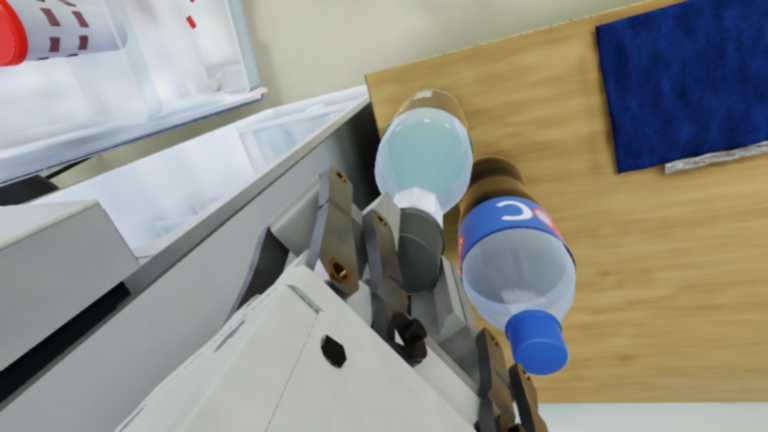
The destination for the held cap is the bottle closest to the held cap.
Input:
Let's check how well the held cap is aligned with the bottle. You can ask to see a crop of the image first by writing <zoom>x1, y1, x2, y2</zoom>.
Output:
<zoom>330, 180, 440, 290</zoom>
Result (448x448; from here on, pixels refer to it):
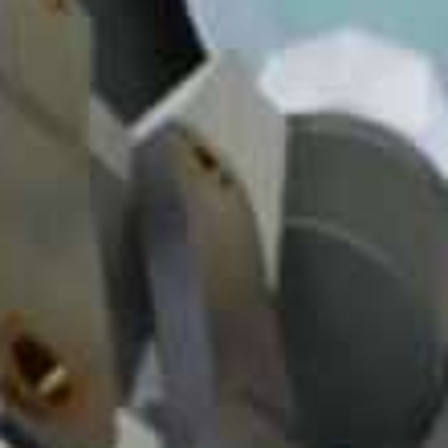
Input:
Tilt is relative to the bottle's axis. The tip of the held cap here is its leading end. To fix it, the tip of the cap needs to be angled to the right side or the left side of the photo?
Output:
It needs to be angled to the left side.
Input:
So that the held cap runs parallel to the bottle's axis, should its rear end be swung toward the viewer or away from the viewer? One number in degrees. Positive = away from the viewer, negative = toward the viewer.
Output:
3
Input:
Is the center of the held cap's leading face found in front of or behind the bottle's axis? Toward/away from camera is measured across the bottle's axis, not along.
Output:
Behind
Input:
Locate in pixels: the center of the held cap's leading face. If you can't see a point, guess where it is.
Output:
(324, 245)
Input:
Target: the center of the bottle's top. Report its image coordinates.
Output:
(337, 203)
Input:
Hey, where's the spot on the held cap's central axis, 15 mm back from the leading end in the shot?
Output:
(305, 302)
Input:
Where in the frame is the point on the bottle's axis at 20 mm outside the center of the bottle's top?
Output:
(323, 285)
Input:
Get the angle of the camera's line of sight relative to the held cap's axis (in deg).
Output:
29
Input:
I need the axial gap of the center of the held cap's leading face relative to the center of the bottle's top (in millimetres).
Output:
3.0
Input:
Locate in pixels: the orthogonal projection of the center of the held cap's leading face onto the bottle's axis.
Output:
(335, 214)
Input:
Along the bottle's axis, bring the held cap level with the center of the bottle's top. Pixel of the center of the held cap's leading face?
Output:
(326, 233)
